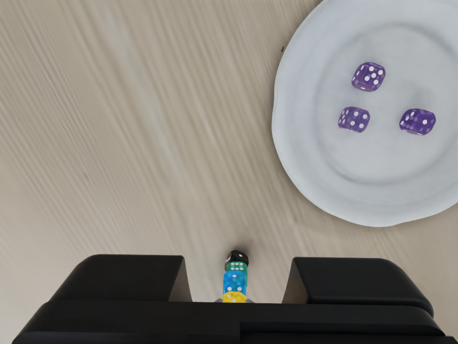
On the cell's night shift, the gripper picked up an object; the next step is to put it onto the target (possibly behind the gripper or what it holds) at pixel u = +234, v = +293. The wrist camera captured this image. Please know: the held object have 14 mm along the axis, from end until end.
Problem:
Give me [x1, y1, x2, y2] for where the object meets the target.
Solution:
[180, 230, 280, 330]
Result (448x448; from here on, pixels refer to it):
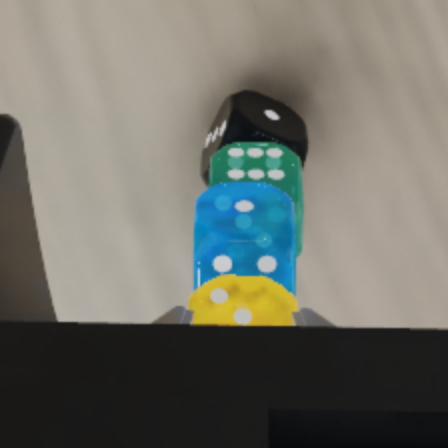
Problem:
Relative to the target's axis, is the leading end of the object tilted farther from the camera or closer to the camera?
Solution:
closer
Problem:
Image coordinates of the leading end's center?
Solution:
(242, 308)
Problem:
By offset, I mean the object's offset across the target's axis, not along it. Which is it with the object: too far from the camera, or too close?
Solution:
Too far from the camera, 2 mm.
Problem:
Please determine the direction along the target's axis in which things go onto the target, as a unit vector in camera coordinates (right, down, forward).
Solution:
[0.01, -0.19, 0.98]
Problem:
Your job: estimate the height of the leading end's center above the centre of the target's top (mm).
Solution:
3
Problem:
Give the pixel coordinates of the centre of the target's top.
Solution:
(244, 284)
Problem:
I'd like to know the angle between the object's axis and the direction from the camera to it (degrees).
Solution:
50.0
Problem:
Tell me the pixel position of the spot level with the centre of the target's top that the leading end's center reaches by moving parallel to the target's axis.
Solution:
(241, 295)
